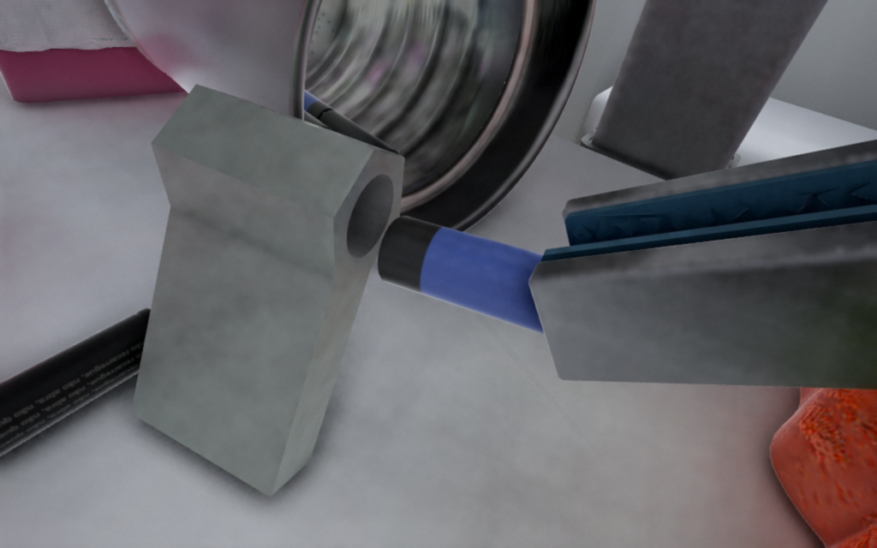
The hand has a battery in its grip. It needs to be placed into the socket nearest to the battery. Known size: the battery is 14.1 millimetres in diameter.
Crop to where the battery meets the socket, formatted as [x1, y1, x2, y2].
[290, 80, 610, 400]
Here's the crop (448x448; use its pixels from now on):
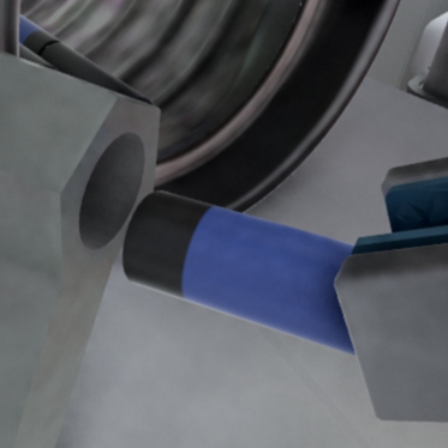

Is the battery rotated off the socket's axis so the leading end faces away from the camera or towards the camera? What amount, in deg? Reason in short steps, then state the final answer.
If it were straight, the battery would be seen about 69° from end-on
It's seen about 67° from end-on
Its back end leans 69 - 67 = 2° towards the camera, so its leading end points away from the camera
Answer: away, 2°

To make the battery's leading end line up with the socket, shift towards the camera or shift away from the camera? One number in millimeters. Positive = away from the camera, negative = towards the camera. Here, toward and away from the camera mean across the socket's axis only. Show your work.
Leading end at [136, 233], socket at [113, 192]
Gap along the axis ≈ 4.0 mm
Pushed straight in, it lands at [113, 224]
Its miss has a component of 11.1 px away from the camera
Scale that way ≈ 2.76 px/mm
Offset = 11.1 / 2.76 = 4.0 mm
Answer: -4.0

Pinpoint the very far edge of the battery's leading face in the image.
[152, 239]

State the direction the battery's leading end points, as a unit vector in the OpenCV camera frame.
[-0.91, -0.29, 0.28]

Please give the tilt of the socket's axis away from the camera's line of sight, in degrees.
66°
